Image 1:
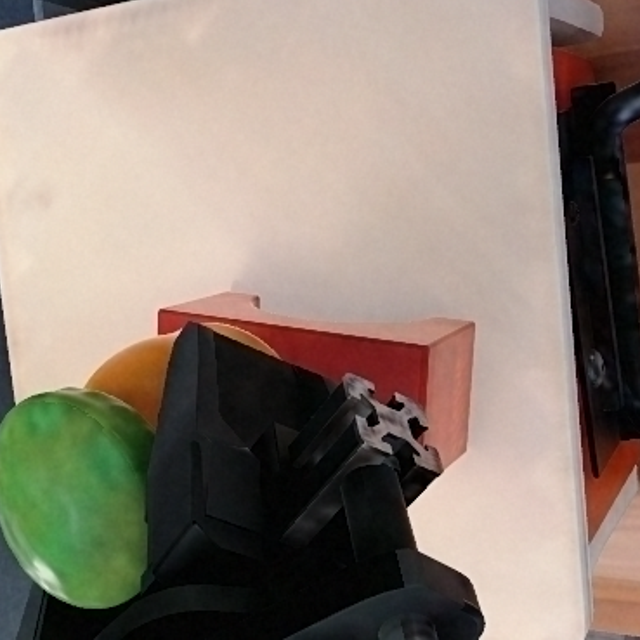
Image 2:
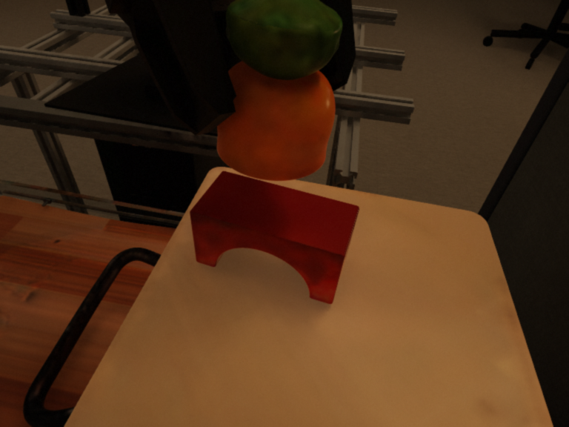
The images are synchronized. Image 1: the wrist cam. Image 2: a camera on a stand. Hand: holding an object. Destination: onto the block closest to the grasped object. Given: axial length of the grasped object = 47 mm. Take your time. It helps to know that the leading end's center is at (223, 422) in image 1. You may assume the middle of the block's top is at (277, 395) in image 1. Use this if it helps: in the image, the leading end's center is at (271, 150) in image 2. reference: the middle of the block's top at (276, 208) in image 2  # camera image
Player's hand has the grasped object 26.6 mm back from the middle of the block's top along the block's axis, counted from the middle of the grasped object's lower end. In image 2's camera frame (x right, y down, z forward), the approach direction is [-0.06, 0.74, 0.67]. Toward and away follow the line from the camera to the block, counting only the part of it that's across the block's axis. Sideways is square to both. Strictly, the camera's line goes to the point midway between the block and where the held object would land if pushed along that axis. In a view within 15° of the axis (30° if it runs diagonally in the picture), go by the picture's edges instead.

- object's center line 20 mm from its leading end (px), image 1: (157, 456)
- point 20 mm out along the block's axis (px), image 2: (279, 165)
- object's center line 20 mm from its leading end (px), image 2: (277, 93)
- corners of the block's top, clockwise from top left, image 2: (222, 169), (360, 205), (345, 256), (188, 211)
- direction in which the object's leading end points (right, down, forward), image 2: [-0.11, 0.75, 0.65]
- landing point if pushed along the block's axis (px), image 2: (269, 208)
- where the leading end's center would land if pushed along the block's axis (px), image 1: (289, 391)
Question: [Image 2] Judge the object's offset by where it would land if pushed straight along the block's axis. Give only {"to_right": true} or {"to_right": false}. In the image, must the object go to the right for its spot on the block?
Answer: {"to_right": true}
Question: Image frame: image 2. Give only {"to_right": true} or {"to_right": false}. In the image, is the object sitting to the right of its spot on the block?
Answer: {"to_right": false}
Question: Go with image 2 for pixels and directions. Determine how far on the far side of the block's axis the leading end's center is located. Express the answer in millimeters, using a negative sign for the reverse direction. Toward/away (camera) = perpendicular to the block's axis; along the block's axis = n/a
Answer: -0.4
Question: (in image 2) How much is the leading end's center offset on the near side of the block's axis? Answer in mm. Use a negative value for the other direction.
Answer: 0.4
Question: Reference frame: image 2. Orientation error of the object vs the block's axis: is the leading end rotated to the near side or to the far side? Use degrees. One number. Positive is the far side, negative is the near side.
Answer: -2
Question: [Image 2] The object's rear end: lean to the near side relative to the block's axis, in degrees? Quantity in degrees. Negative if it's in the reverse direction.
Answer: -2
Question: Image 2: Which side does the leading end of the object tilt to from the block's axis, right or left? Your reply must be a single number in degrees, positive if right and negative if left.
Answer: -3
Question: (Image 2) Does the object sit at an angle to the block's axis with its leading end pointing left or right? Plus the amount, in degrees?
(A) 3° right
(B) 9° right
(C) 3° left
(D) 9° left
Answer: C
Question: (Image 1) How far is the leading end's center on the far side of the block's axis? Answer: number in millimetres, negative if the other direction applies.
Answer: -2.9
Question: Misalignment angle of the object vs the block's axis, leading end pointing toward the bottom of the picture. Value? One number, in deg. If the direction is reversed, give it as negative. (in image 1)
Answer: -1
